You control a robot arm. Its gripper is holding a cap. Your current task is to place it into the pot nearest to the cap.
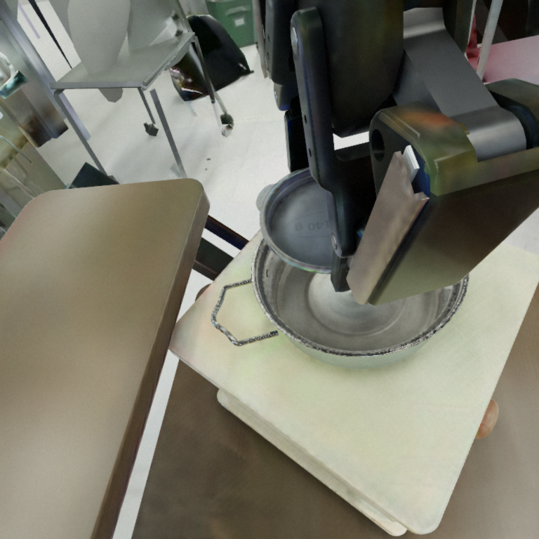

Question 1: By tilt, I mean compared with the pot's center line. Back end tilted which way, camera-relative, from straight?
Toward the camera.
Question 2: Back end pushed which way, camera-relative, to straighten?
Away from the camera.
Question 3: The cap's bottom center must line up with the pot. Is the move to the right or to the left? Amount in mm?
10.0 mm right
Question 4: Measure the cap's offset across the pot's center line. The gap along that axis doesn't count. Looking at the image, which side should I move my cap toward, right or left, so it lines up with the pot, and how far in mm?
Right, 10.0 mm
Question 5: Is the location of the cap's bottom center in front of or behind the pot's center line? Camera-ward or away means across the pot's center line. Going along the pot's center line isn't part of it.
behind
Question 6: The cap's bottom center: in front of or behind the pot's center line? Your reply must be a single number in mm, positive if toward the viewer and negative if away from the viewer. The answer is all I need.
-14.2
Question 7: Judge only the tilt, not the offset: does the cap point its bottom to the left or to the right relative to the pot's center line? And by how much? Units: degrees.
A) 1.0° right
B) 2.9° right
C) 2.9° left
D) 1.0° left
C
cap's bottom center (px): x=330, y=223
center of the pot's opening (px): x=353, y=258
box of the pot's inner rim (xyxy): [254, 190, 464, 351]
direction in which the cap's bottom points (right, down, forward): [0.14, 0.54, 0.83]
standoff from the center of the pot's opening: 10.5 mm
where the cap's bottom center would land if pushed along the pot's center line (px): x=331, y=237
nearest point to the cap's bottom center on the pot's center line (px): x=353, y=244
